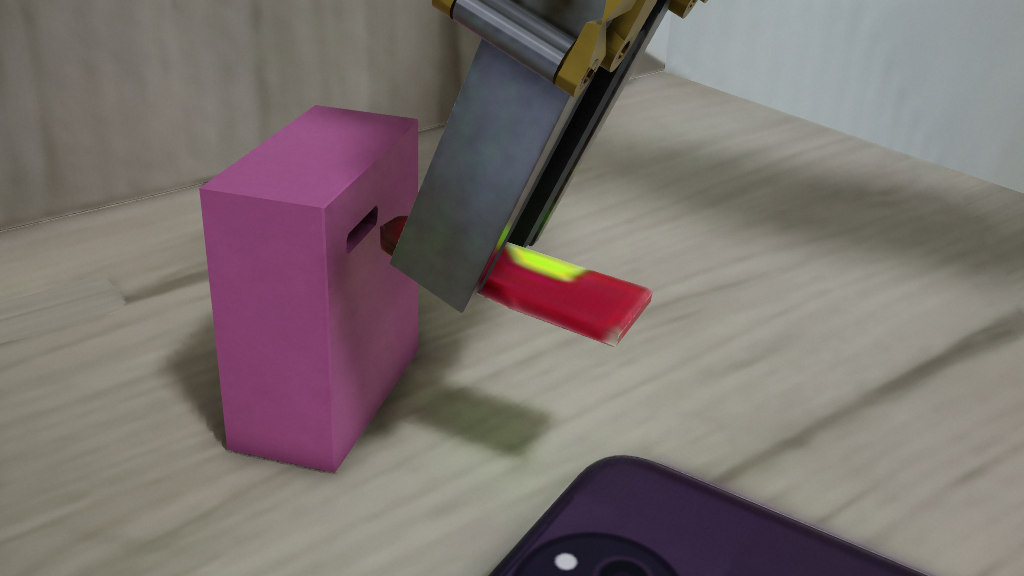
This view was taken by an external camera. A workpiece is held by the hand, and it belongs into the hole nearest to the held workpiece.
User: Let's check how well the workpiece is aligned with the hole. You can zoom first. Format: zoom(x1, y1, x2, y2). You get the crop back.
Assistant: zoom(250, 0, 690, 440)
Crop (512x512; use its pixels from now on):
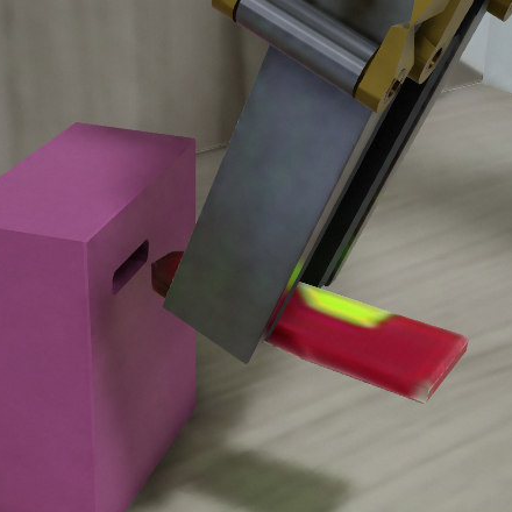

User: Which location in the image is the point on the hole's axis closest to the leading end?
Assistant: [157, 271]

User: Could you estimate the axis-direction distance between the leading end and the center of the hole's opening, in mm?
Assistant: 6.4 mm

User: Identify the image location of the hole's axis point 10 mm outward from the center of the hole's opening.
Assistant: [172, 273]

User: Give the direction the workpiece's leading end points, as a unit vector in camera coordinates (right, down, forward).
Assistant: [-0.89, -0.32, 0.31]

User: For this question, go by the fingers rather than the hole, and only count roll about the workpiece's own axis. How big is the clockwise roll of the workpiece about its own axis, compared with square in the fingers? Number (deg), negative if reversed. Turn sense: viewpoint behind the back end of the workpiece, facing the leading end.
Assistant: -2

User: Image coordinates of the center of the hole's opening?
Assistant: [130, 266]

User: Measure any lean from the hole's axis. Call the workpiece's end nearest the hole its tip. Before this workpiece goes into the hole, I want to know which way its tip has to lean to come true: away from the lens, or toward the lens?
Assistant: Toward the lens

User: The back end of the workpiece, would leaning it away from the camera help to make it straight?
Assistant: Yes

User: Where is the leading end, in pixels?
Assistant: [157, 264]

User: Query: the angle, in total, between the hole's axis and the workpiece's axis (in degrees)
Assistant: 11°
